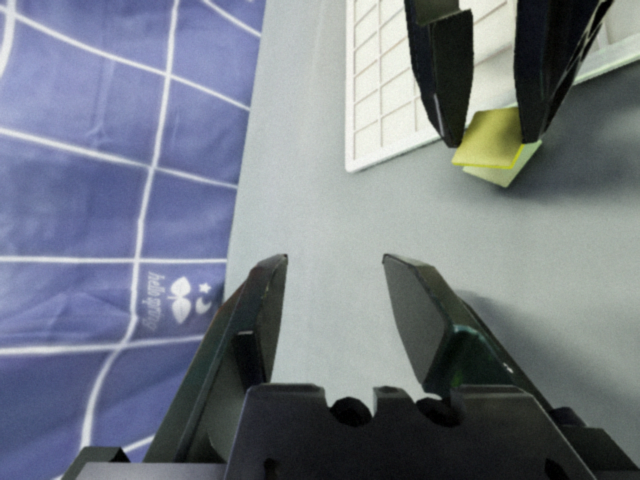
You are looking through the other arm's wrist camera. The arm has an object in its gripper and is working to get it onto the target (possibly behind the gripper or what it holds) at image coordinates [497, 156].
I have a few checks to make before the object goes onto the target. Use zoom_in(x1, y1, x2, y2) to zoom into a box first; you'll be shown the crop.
zoom_in(440, 90, 620, 270)
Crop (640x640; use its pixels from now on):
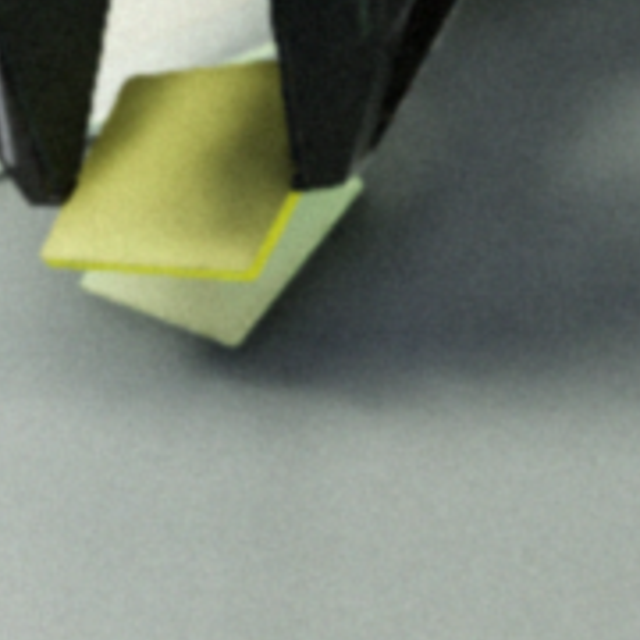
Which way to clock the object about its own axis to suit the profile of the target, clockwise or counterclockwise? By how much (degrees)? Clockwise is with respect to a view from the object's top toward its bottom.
12.2° clockwise
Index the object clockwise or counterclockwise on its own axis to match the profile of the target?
clockwise
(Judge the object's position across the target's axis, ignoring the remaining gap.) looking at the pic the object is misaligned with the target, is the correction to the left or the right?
to the left
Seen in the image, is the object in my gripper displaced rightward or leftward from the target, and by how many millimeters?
Rightward, 4.2 mm
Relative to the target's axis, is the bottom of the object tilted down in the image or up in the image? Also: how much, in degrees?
8.3° down
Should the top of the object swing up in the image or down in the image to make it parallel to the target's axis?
down
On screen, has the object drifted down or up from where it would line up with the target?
Down
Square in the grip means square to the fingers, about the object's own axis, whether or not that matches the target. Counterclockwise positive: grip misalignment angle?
-2.2°
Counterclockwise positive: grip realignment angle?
+2.2°
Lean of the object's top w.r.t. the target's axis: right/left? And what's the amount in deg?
4.6° left
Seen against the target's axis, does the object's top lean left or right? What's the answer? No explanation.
left
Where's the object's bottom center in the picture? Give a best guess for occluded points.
(190, 177)
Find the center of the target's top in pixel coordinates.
(205, 236)
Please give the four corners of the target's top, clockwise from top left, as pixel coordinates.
(179, 135), (364, 175), (232, 343), (76, 285)
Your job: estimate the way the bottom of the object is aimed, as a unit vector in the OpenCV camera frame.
[0.79, 0.24, 0.56]
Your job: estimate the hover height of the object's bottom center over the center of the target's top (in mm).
32.5
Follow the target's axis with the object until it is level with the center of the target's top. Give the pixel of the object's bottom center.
(242, 258)
